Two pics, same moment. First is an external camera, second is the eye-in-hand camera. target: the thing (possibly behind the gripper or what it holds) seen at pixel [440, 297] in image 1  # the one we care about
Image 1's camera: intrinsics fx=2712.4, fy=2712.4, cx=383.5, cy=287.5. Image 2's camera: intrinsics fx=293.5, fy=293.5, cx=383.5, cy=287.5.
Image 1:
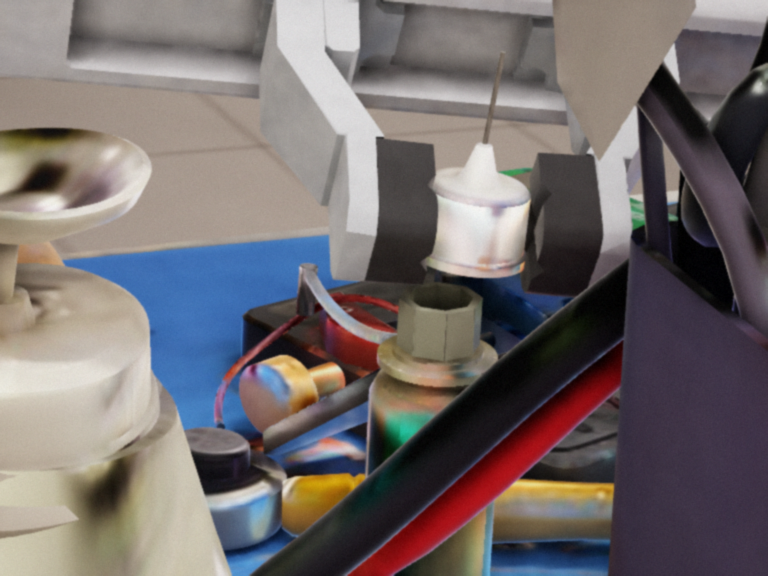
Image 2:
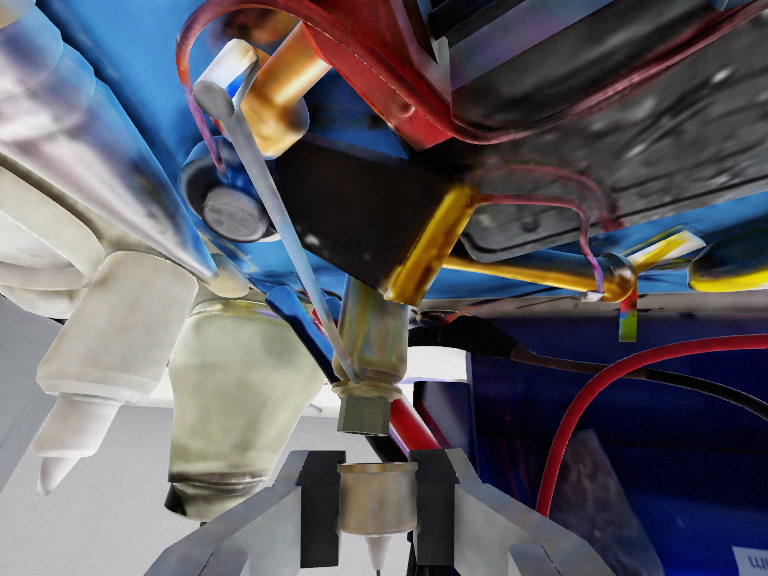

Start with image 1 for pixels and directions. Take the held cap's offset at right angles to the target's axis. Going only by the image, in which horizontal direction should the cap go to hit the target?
Leftward

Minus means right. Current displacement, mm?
-3.9 mm

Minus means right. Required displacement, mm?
3.9 mm

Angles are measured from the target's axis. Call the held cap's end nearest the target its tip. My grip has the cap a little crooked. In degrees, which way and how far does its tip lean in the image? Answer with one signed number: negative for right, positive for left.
5°

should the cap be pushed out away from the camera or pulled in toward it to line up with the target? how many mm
pulled in toward the camera, 3.5 mm

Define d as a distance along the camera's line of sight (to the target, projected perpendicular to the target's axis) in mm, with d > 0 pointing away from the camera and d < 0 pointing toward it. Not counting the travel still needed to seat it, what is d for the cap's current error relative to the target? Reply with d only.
3.5
